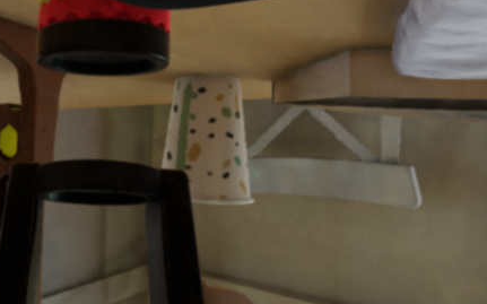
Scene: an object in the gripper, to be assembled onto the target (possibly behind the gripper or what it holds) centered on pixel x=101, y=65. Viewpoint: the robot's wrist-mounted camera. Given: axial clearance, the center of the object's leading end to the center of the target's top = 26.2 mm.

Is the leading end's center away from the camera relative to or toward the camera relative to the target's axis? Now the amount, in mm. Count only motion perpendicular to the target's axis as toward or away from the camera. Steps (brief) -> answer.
Leading end at (97, 172), target at (101, 65)
Gap along the axis ≈ 26.2 mm
Pushed straight on, it lands at (101, 66)
Its miss has a component of 1.2 px away from the camera
Scale that way ≈ 0.81 px/mm
Offset = 1.2 / 0.81 = 1.5 mm
Answer: Away, 1.5 mm
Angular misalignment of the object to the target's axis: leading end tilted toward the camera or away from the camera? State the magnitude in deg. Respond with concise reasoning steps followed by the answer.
Leading end at (97, 172)
10 mm back along its center line: (96, 213)
If it were straight, that would be at (95, 213)
The difference has a component of 1.5 px toward the camera
At about 0.63 px/mm, that's 1.5 / 0.63 = 2.4 mm
Its tail end leans asin(2.4 / 10) = 14° that way, so its leading end points away from the camera
Answer: Away, 14 deg
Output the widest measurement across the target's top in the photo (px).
132 px
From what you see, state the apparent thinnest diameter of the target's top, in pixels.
27 px
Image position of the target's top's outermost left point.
(36, 64)
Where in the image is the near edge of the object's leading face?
(97, 159)
